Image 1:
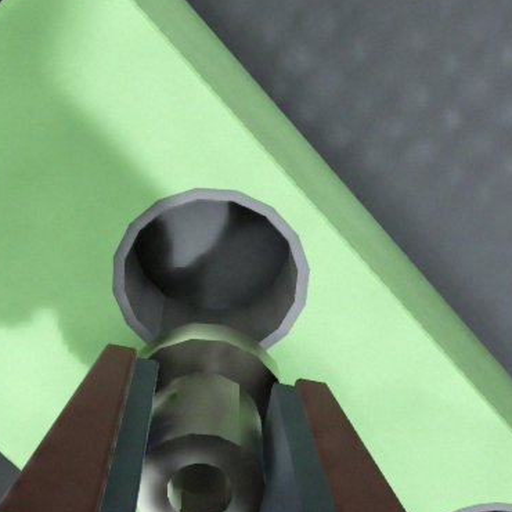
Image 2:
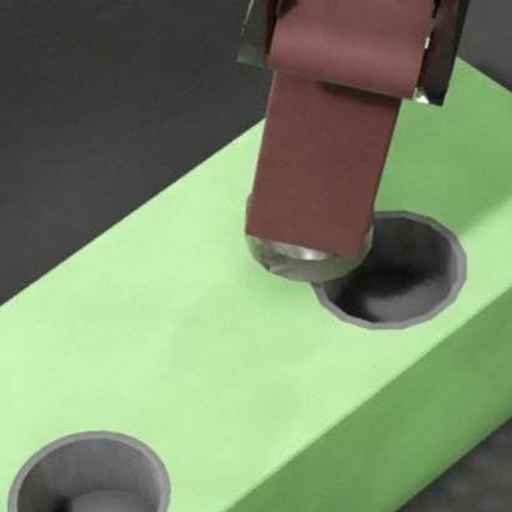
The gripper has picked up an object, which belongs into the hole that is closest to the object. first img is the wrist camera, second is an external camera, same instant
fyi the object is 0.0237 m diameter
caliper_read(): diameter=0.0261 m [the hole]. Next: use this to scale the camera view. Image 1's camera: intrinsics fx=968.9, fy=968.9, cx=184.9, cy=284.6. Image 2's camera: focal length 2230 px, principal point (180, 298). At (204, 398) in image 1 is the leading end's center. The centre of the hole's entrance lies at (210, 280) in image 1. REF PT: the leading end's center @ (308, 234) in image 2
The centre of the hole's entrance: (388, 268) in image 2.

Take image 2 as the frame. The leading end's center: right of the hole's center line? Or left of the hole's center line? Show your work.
Leading end at (308, 234), hole at (388, 268)
Gap along the axis ≈ 10.8 mm
Pushed straight in, it lands at (313, 271)
Its miss has a component of 74.9 px left
Scale that way ≈ 5.28 px/mm
Offset = 74.9 / 5.28 = 14.2 mm
So: left

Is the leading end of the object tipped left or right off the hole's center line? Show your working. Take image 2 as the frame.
Leading end at (308, 234)
10 mm back along its center line: (310, 197)
If it were straight, that would be at (303, 197)
The difference has a component of 6.9 px right
At about 5.47 px/mm, that's 6.9 / 5.47 = 1.3 mm
Its tail end leans asin(1.3 / 10) = 7° that way, so its leading end points left
So: left

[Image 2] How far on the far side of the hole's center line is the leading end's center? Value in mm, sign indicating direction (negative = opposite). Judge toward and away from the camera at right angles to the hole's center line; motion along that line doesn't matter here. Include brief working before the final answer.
Image 2: leading end at (308, 234), hole at (388, 268)
Image 1: leading end at (204, 398), hole at (210, 280)
Let g be the gap along the axis, d the offset away from image 2's camera, and s the offset to the right in image 2
s ≈ -14.2 mm
In image 2 it looks 7.8 mm out along the axis: 0.65 g + 0.76 d + 0.02 s = 7.8
In image 1 it looks -0.2 mm across the axis (right is positive): -1.0 d - 0.08 s = -0.2
Solving: g = 10.9 mm, d = 1.3 mm
So: 1.3
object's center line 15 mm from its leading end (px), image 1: (201, 445)
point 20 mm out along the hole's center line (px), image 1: (207, 343)
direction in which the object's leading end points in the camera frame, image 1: [0.05, -0.31, 0.95]
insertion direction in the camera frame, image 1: [0.04, -0.43, 0.90]
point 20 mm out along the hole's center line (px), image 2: (381, 197)
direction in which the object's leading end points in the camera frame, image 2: [0.00, 0.65, 0.76]
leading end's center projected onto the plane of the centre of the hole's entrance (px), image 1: (205, 362)
